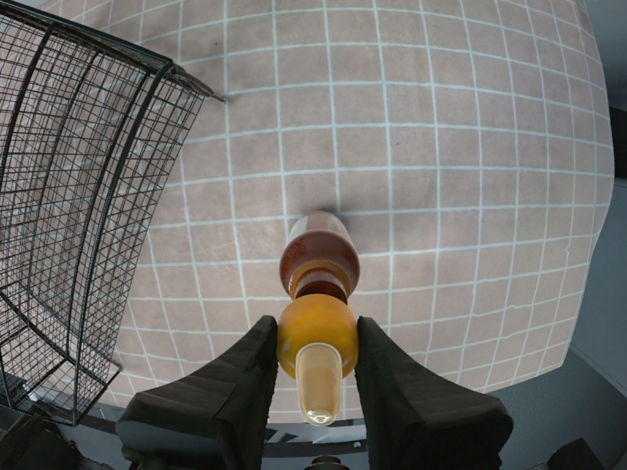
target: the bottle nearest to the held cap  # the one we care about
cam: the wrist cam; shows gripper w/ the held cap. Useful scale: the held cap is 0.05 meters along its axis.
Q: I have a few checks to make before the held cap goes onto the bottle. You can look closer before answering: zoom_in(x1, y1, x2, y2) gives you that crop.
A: zoom_in(220, 240, 420, 440)
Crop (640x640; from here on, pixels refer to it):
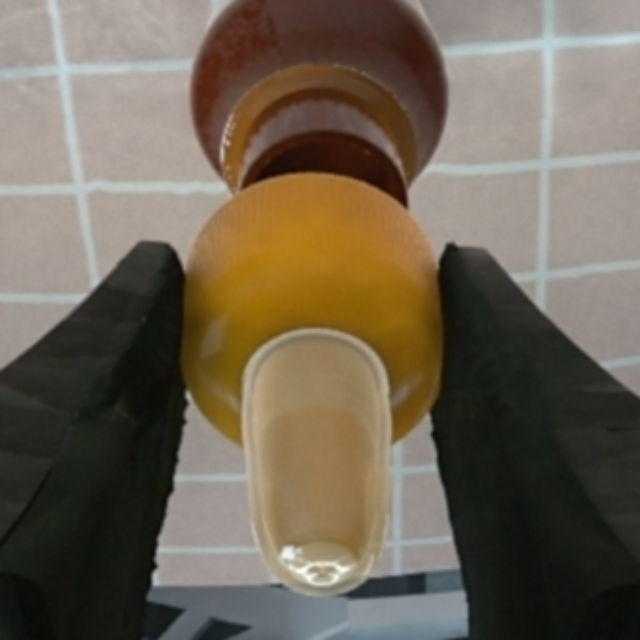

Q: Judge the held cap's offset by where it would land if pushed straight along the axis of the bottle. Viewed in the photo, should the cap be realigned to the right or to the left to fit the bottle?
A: Right

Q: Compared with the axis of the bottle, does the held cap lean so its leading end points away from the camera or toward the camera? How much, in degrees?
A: away, 1 degree

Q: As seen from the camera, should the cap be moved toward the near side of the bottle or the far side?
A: near

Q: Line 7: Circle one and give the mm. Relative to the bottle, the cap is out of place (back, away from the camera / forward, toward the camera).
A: Back, away from the camera, 2.7 mm
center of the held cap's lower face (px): [311, 285]
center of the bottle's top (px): [323, 209]
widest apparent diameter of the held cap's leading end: 251 px
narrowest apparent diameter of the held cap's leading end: 213 px
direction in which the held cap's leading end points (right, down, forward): [0.01, -0.21, 0.98]
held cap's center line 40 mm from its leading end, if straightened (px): [312, 499]
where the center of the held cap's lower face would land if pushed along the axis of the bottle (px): [310, 226]
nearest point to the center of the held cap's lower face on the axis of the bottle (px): [324, 266]
